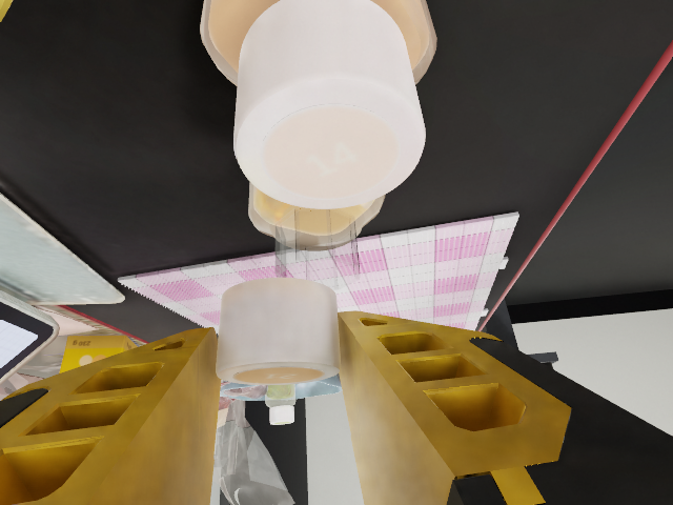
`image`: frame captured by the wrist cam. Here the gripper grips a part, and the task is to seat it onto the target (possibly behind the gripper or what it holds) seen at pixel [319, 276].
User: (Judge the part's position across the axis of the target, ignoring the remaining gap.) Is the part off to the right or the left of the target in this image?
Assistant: The left
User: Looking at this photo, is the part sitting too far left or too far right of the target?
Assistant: It's sitting too far left.
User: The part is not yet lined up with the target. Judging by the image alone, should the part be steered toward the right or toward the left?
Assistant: Toward the right
